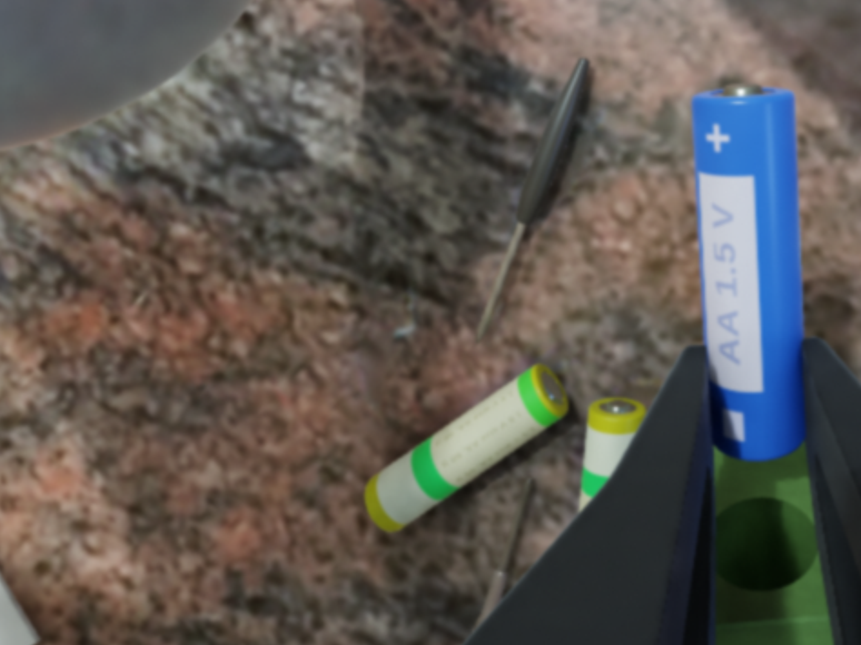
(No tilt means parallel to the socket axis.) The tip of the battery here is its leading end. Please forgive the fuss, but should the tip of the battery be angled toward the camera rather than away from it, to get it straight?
No

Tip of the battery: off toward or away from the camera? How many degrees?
Toward, 7°

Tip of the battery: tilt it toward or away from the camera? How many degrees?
Away, 7°
